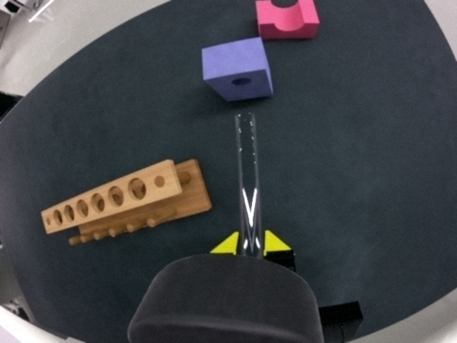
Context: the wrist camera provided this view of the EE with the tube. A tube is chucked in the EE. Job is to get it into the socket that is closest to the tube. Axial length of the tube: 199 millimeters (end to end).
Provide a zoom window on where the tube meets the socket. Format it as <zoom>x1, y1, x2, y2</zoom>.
<zoom>140, 60, 290, 210</zoom>
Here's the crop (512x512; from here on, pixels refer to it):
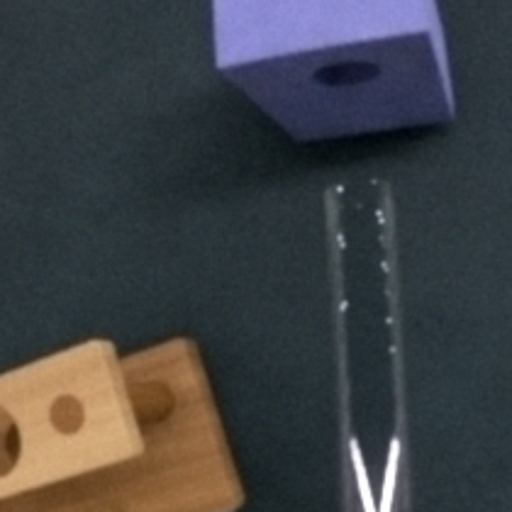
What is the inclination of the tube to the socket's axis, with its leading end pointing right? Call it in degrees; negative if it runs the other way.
1.1
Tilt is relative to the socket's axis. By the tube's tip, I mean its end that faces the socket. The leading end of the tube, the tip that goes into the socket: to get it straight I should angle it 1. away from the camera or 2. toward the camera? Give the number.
2
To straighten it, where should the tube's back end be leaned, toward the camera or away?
It should be leaned away from the camera.
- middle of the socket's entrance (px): (346, 73)
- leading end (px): (358, 191)
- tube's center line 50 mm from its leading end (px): (369, 358)
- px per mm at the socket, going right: 3.4
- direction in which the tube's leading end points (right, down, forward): [-0.04, -0.98, 0.21]
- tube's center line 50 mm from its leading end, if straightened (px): (373, 363)
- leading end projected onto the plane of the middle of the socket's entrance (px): (347, 77)
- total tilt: 12.8°
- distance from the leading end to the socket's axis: 2.6 mm
